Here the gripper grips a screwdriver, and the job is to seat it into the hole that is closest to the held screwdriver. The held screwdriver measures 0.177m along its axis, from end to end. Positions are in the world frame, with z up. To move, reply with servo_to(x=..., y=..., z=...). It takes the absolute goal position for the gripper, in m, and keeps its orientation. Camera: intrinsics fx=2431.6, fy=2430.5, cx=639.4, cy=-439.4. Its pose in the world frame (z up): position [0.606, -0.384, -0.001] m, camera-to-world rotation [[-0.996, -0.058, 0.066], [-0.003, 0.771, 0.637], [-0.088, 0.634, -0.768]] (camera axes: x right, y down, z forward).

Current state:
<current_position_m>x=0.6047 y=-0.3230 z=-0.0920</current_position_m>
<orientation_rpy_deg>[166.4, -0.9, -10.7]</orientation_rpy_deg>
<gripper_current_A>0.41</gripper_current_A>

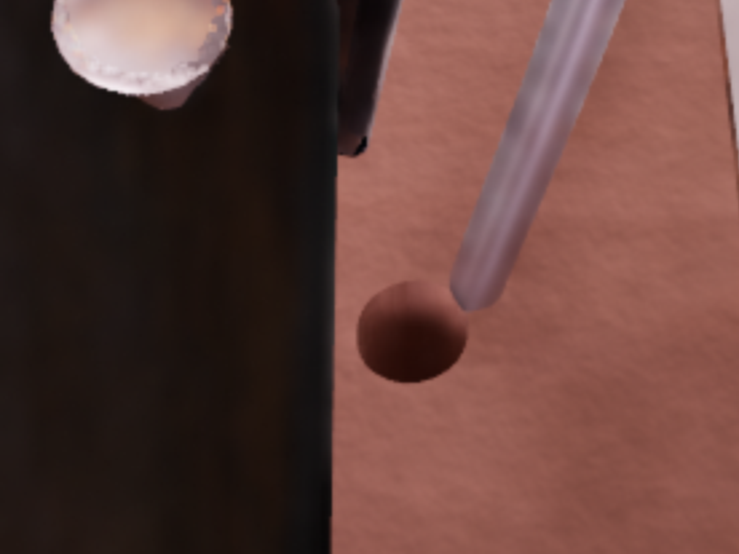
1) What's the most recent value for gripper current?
0.41 A

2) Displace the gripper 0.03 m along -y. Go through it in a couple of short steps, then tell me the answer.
Now at x=0.6047 y=-0.3230 z=-0.0920
Move by x=0.0000 y=-0.0300 z=0.0000
x: 0.6047 + 0.0000 = 0.6047
y: -0.3230 - 0.0300 = -0.3530
z: -0.0920 + 0.0000 = -0.0920
Final answer: servo_to(x=0.6047, y=-0.3530, z=-0.0920)
